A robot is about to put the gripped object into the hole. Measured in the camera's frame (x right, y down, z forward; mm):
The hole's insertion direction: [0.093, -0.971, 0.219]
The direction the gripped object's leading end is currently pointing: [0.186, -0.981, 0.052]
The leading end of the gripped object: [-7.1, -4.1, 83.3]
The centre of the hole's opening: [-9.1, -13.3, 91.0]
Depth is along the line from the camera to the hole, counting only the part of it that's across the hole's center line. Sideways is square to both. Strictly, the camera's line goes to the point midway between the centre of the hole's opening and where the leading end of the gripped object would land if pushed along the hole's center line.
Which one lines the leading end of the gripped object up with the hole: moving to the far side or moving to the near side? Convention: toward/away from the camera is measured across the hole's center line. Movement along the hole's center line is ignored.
far side
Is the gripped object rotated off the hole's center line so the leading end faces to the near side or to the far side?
near side
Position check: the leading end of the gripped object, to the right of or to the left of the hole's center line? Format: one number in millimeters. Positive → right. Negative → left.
2.3
